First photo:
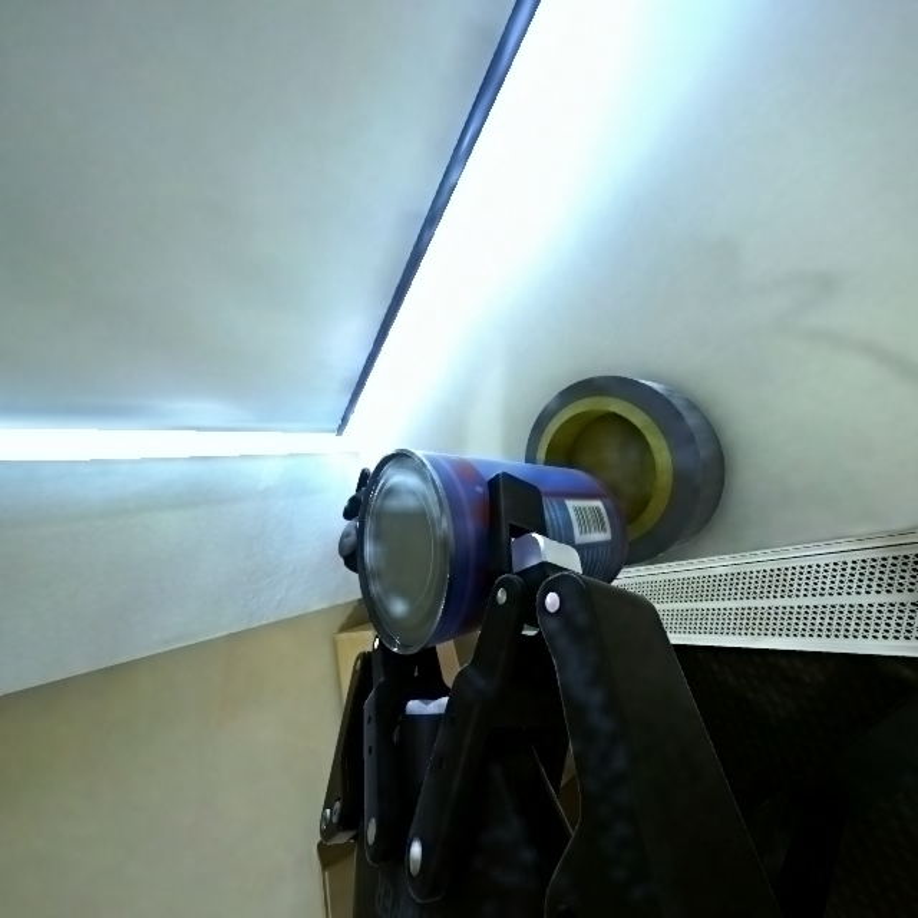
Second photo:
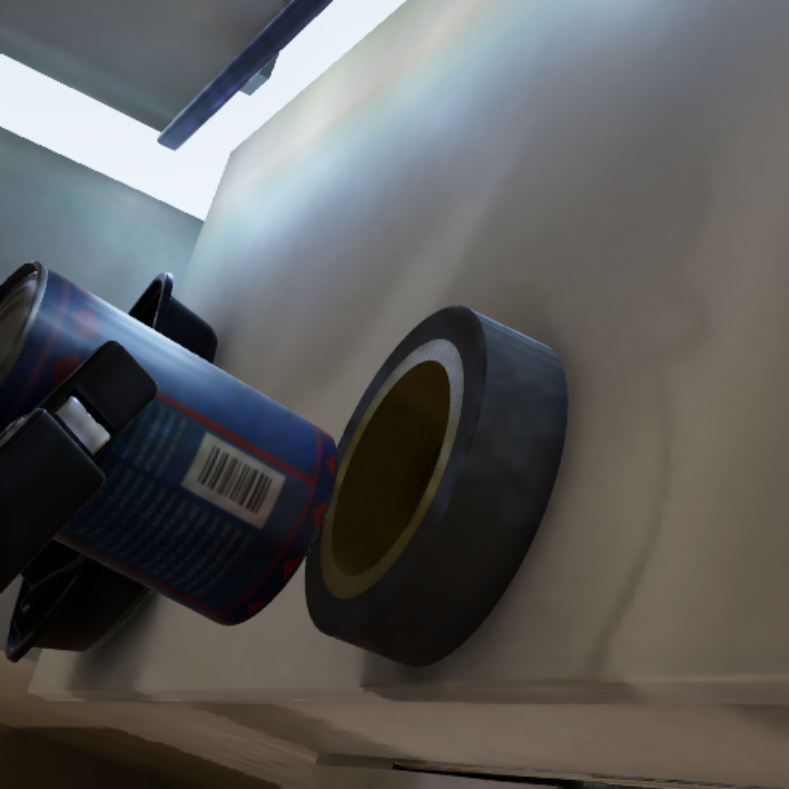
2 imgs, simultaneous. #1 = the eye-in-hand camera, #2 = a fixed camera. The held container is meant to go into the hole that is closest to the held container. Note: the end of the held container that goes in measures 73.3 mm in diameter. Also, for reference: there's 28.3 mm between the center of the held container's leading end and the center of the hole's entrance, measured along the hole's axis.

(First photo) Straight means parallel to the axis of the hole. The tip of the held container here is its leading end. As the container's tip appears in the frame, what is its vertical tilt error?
Tip tilted down

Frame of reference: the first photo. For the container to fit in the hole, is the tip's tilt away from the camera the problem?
Yes

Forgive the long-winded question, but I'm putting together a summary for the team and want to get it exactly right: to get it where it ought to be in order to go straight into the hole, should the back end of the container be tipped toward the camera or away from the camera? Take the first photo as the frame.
Away

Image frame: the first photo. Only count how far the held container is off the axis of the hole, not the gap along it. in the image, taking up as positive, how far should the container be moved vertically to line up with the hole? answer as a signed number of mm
+33 mm

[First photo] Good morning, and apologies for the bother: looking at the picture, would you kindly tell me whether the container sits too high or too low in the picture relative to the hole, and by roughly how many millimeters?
Too low, by 33 mm

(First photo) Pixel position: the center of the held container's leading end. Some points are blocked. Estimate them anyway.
[566, 529]

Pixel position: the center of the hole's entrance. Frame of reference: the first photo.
[591, 470]

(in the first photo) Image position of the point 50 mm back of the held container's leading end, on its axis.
[507, 534]

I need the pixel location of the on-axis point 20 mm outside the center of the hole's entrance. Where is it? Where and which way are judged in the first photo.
[571, 472]

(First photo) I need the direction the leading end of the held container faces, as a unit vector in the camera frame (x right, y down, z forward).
[0.79, 0.09, 0.61]

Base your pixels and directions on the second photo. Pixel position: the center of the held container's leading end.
[273, 527]

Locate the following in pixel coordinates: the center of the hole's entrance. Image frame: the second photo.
[388, 466]

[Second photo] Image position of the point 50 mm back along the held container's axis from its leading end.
[148, 458]

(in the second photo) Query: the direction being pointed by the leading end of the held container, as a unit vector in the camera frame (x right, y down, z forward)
[0.78, 0.48, 0.41]

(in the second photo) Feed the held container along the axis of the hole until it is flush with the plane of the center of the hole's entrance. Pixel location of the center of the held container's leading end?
[346, 557]

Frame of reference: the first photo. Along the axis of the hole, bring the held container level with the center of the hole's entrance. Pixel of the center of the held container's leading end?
[594, 523]

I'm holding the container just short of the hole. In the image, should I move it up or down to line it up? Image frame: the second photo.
up

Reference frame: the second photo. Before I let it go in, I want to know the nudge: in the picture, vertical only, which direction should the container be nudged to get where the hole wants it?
Up
